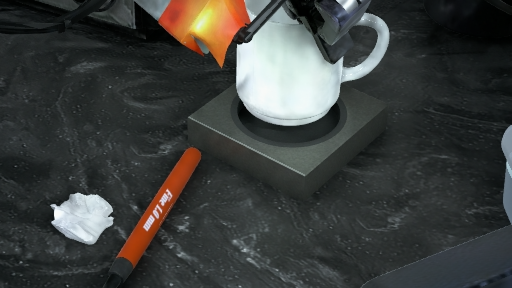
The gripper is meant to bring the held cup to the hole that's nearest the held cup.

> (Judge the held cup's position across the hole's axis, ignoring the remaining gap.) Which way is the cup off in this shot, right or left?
It's off to the left.
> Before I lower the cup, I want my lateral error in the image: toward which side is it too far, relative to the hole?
The left.
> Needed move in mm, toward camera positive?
9.6 mm
